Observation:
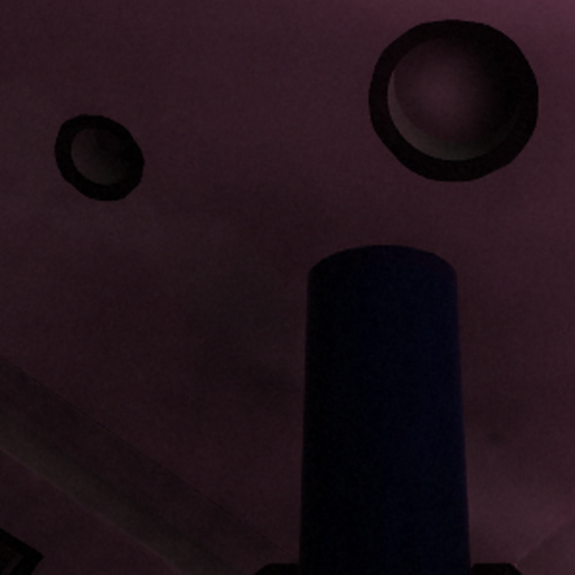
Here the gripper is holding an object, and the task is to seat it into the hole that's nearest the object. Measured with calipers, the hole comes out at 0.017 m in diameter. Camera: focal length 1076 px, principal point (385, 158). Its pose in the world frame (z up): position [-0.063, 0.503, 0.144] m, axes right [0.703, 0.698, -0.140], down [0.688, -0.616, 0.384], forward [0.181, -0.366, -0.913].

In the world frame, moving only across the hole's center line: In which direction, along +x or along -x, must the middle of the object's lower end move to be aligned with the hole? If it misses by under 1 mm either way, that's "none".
-x
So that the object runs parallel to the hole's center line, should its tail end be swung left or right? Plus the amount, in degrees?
Left, 15°
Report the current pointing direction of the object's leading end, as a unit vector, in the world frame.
[-0.51, 0.34, -0.79]
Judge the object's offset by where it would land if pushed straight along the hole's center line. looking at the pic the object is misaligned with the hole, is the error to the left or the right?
to the left
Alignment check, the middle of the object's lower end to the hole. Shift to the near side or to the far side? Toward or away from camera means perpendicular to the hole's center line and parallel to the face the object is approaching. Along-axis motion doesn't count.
Near side
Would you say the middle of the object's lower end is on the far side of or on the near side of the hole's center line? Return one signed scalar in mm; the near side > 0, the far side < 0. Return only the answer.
-10.4
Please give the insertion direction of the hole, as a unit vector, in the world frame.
[0.00, 0.00, -1.00]
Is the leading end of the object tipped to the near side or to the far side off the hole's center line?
Near side
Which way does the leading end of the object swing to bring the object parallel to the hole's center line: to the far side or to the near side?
Far side
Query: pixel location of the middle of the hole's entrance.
(452, 101)
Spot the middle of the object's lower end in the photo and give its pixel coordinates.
(382, 275)
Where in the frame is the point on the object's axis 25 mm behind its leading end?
(385, 516)
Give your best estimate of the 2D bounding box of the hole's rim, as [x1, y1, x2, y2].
[386, 37, 519, 162]
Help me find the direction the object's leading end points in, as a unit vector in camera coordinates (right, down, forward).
[-0.01, -0.86, 0.51]
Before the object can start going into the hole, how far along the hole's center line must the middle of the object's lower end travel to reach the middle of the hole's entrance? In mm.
29.4 mm
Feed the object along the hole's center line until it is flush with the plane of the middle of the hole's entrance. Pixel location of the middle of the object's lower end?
(414, 167)
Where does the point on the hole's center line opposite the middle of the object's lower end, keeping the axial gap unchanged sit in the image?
(428, 197)
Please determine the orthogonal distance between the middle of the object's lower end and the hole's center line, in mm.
10.7 mm
